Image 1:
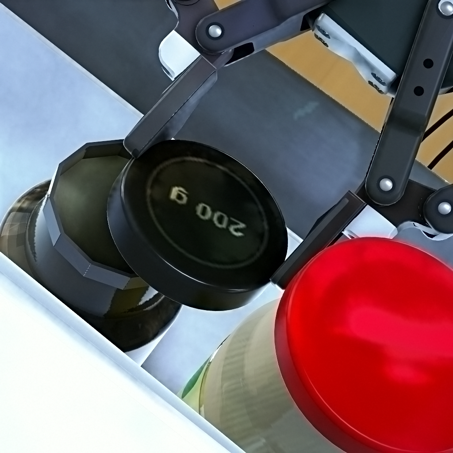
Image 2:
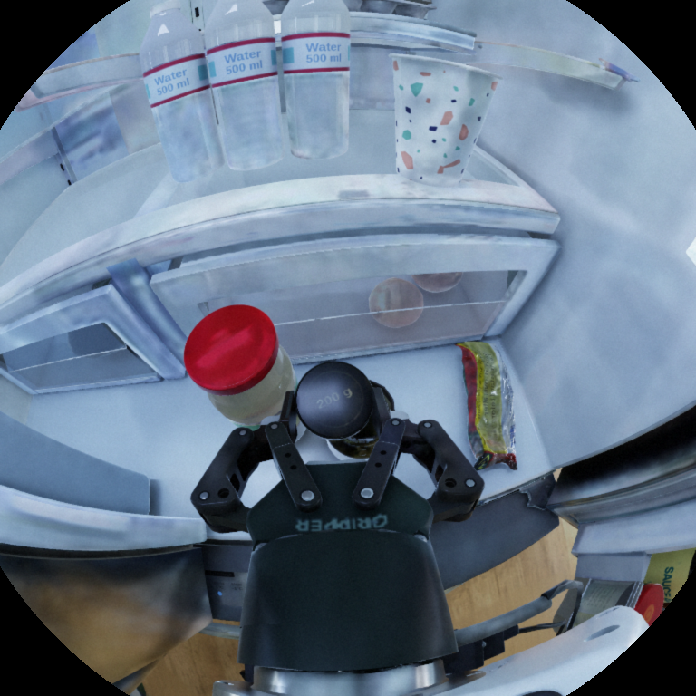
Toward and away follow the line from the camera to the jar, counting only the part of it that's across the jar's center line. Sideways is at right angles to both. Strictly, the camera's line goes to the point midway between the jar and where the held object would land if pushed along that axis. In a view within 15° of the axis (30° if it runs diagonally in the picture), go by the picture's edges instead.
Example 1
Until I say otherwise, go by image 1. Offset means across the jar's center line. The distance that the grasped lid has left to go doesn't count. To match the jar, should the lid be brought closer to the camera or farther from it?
Farther

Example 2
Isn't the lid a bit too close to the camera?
Yes

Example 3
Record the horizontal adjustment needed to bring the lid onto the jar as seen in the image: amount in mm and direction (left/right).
22.0 mm left

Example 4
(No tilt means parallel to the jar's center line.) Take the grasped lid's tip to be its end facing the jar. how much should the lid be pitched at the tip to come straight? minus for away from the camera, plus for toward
-10°

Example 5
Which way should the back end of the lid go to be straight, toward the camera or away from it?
Toward the camera, by 10°.

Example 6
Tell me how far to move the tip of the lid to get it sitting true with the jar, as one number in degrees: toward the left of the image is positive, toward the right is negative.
-2°

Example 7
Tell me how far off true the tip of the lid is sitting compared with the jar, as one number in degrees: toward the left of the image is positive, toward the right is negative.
2°

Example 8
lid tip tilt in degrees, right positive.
-2
